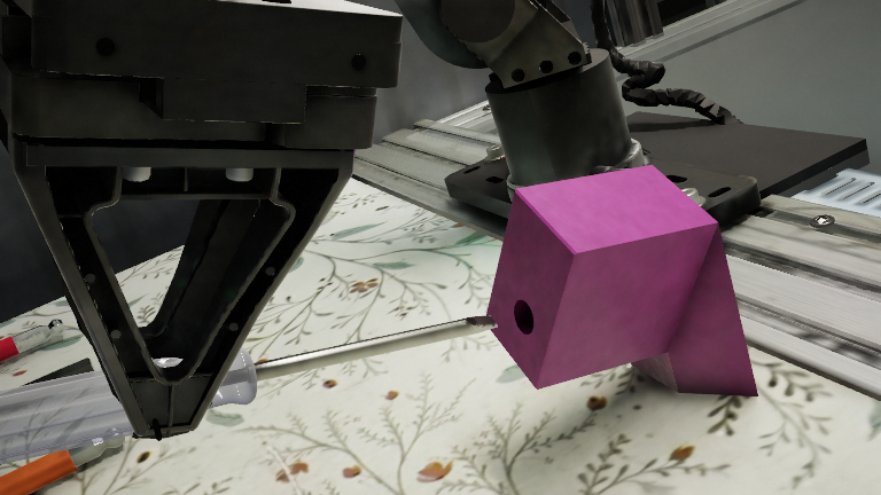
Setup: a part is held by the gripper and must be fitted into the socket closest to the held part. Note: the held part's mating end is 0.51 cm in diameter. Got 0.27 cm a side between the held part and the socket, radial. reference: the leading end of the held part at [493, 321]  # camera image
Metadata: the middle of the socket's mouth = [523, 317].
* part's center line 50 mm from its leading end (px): [328, 356]
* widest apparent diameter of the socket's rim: 36 px
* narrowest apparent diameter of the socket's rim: 18 px
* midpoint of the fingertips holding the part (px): [156, 403]
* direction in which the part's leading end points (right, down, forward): [0.89, -0.15, 0.43]
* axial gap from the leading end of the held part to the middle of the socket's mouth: 12 mm
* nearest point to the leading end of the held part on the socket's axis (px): [489, 325]
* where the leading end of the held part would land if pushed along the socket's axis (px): [527, 312]
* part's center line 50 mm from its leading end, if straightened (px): [330, 360]

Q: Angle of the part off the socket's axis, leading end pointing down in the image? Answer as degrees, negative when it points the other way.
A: 1

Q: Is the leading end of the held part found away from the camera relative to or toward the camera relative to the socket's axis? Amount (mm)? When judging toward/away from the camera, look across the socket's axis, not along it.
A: toward, 3 mm

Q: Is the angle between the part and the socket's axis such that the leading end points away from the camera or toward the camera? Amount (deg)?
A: toward, 1 degree
